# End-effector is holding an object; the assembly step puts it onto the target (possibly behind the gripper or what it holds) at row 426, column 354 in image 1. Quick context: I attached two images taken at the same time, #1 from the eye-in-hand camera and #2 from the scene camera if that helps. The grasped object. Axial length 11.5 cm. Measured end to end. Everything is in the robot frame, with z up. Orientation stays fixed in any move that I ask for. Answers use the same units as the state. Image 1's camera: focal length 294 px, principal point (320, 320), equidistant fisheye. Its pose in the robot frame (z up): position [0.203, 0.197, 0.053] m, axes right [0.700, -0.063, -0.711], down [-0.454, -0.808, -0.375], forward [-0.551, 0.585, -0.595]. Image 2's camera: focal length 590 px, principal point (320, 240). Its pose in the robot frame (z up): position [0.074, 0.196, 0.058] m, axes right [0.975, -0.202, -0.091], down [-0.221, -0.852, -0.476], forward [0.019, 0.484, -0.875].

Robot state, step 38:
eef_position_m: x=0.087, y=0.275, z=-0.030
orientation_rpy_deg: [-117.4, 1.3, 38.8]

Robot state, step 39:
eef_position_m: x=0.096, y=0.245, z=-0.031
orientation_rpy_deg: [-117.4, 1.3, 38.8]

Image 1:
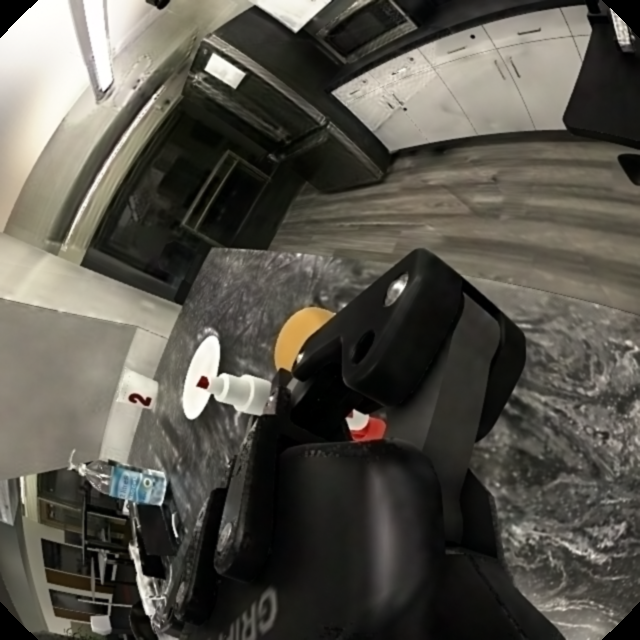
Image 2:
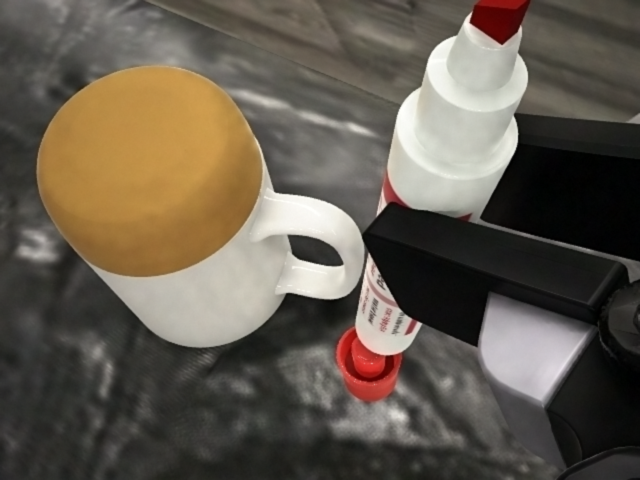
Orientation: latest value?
[-117.4, 1.3, 38.8]

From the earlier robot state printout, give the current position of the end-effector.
x=0.096, y=0.245, z=-0.031

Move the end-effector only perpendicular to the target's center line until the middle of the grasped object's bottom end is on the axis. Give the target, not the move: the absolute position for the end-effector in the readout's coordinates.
x=0.090, y=0.241, z=-0.031
